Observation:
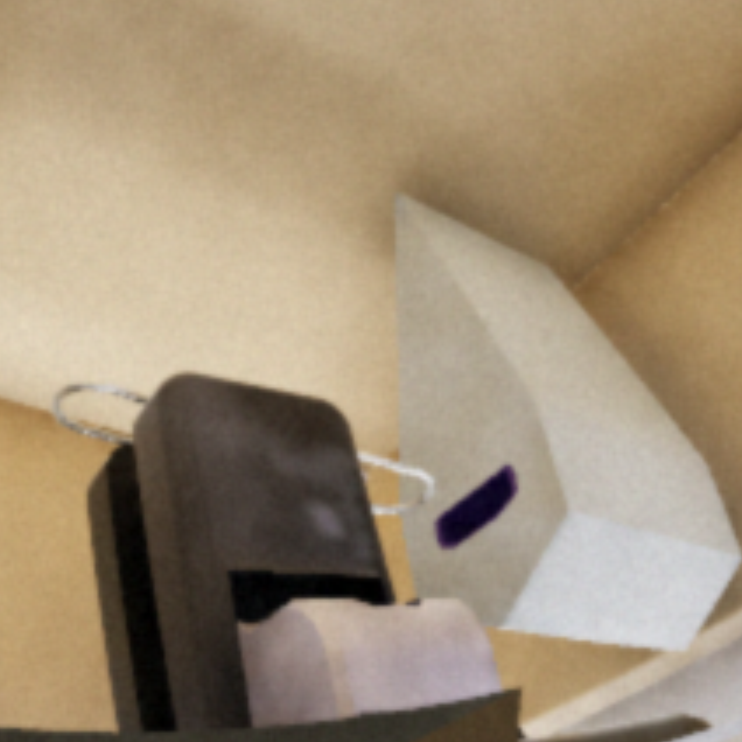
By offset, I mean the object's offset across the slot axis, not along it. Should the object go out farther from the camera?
Yes
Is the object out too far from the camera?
No
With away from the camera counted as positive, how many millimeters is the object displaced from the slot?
-4.5 mm
